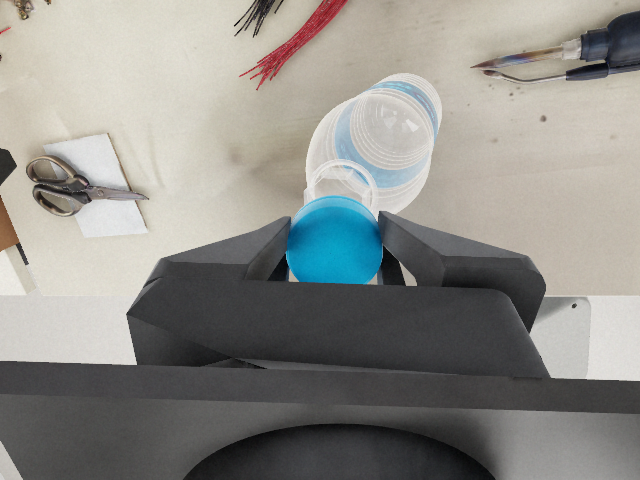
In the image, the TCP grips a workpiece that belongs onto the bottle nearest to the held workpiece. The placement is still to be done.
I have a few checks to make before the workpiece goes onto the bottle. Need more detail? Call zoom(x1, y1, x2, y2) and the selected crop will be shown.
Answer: zoom(260, 150, 430, 320)
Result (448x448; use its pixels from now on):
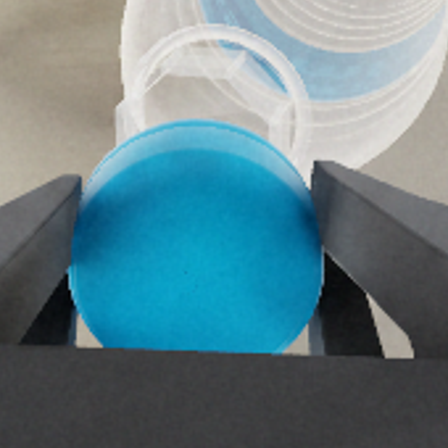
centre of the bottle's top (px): (195, 147)
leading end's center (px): (195, 233)
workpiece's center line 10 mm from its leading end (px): (195, 262)
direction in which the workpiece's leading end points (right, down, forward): [0.03, -0.37, 0.93]
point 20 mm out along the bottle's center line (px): (157, 198)
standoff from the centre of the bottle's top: 22 mm
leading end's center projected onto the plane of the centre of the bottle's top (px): (233, 173)
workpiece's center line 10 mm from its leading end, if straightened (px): (175, 266)
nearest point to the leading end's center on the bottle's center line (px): (153, 204)

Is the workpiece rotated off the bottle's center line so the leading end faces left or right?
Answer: left

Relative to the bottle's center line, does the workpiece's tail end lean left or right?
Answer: right

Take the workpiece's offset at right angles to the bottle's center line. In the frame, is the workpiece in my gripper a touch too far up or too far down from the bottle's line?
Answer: down

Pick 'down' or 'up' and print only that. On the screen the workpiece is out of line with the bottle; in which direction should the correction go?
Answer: up

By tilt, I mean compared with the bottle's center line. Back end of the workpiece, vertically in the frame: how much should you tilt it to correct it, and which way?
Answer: 3.9°, down

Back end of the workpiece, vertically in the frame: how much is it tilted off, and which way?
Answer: 3.9°, up
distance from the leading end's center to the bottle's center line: 7 mm
